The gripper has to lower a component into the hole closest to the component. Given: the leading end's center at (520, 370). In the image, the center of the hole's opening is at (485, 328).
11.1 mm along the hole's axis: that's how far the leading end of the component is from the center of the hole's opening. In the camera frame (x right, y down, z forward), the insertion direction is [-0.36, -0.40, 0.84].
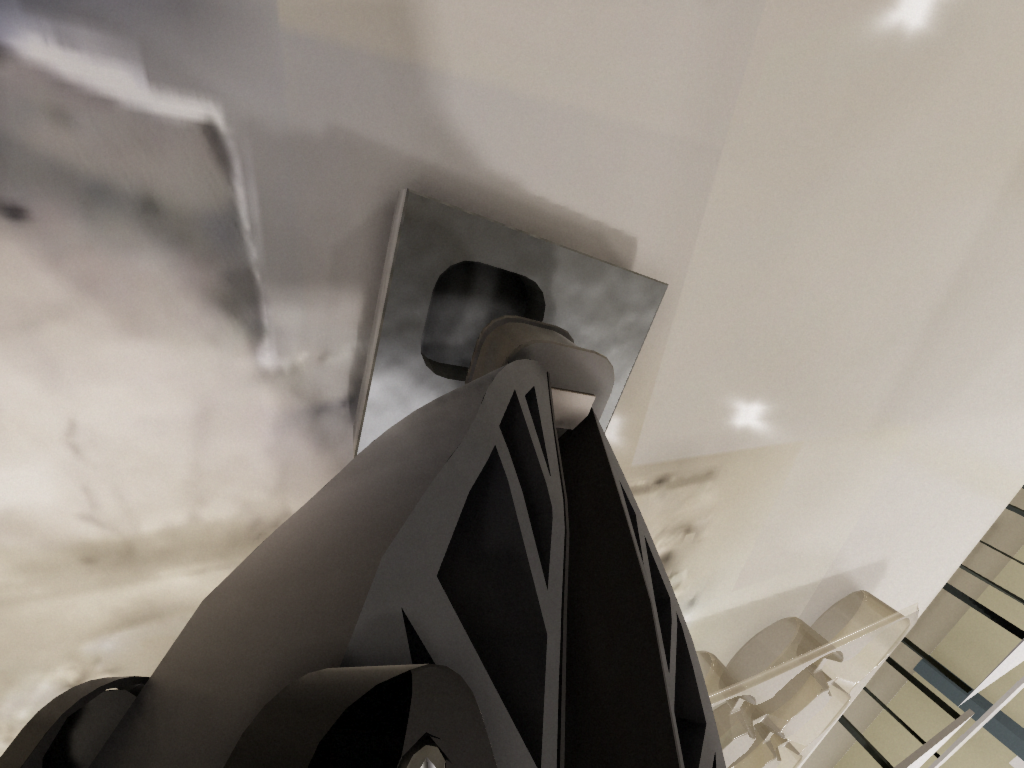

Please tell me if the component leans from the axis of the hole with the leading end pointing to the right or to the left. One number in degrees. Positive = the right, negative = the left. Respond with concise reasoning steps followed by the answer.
Leading end at (520, 370)
10 mm back along its center line: (534, 386)
If it were straight, that would be at (536, 386)
The difference has a component of 1.9 px to the left
At about 3.96 px/mm, that's 1.9 / 3.96 = 0.5 mm
Its tail end leans asin(0.5 / 10) = 3° that way, so its leading end points to the right
Answer: 3
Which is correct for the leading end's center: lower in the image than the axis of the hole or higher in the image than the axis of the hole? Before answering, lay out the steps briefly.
Leading end at (520, 370), hole at (485, 328)
Gap along the axis ≈ 11.1 mm
Pushed straight in, it lands at (505, 356)
Its miss has a component of 30.0 px toward the bottom of the picture
Scale that way ≈ 3.47 px/mm
Offset = 30.0 / 3.47 = 8.6 mm
Answer: Lower
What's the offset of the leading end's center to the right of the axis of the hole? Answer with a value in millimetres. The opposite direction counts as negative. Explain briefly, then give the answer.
Leading end at (520, 370), hole at (485, 328)
Gap along the axis ≈ 11.1 mm
Pushed straight in, it lands at (505, 356)
Its miss has a component of 19.3 px to the right
Scale that way ≈ 3.49 px/mm
Offset = 19.3 / 3.49 = 5.5 mm
Answer: 5.5
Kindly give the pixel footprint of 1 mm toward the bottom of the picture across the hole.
3.6
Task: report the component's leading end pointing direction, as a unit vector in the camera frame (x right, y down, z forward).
[-0.32, -0.41, 0.86]
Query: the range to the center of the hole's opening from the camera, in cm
10.2 cm
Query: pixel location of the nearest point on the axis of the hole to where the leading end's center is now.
(499, 340)
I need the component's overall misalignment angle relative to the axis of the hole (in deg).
3 deg
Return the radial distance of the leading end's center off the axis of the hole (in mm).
10.3 mm
